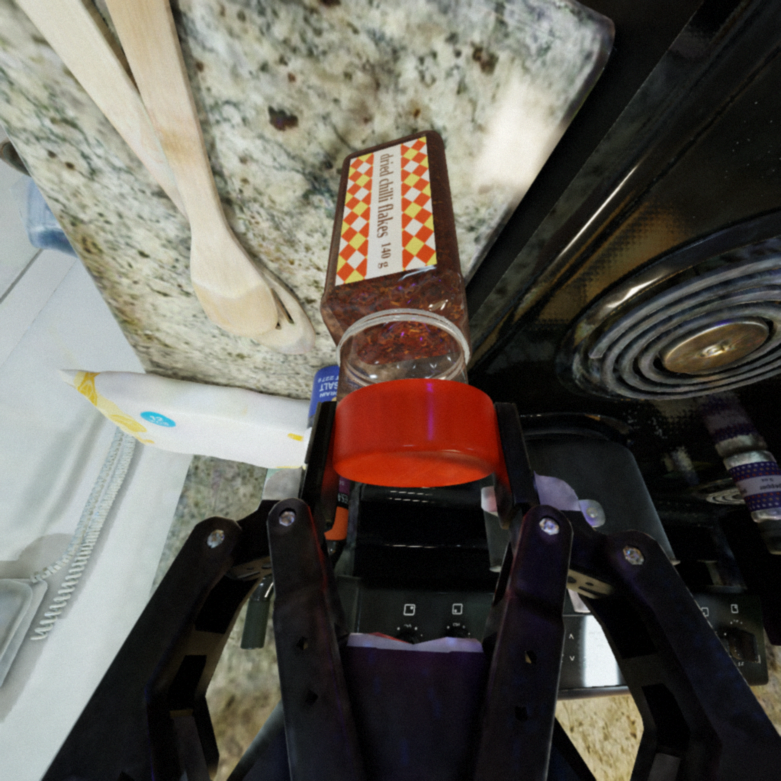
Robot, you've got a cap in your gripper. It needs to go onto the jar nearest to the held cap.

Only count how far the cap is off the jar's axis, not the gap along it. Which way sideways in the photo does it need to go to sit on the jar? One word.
left

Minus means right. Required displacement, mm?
4.0 mm

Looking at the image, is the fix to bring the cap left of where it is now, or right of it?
The fix is to bring it left.

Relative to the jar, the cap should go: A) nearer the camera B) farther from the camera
B

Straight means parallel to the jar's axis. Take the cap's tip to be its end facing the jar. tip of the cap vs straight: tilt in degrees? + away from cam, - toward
-4.0°

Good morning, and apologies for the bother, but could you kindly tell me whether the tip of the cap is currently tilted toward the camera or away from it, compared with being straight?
Toward

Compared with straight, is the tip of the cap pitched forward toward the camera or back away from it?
The tip is pitched forward toward the camera.
